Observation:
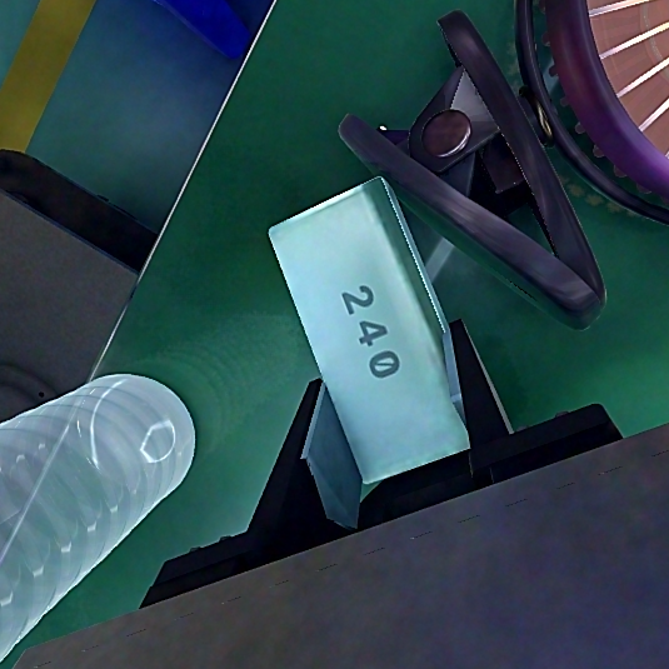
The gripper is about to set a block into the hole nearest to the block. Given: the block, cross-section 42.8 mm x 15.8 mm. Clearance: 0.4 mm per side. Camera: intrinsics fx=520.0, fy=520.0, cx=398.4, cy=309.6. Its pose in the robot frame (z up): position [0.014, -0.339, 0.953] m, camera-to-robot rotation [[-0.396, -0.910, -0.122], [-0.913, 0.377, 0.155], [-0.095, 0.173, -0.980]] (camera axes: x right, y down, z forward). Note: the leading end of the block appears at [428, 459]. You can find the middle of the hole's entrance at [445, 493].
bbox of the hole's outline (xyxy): [379, 458, 513, 529]
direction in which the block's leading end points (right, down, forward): [0.37, 0.92, -0.10]
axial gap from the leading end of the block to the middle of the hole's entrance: 11.4 mm
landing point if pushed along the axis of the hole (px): [442, 490]
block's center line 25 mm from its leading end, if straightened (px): [398, 389]

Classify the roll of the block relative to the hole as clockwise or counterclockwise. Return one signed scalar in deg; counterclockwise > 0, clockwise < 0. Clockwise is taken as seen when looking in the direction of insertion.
-1

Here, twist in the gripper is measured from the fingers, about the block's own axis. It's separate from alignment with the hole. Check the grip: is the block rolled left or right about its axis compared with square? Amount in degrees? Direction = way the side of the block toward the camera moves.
1° right

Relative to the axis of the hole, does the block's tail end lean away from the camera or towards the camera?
away

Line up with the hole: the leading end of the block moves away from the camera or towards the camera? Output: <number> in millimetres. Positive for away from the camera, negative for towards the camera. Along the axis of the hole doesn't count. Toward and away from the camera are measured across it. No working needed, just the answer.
-2.7

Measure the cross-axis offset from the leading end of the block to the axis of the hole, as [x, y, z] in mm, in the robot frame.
[0.0, -0.9, 2.6]

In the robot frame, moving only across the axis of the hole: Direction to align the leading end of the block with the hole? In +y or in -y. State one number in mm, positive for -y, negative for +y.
0.9

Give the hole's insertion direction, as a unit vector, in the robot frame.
[-1.00, 0.00, 0.00]
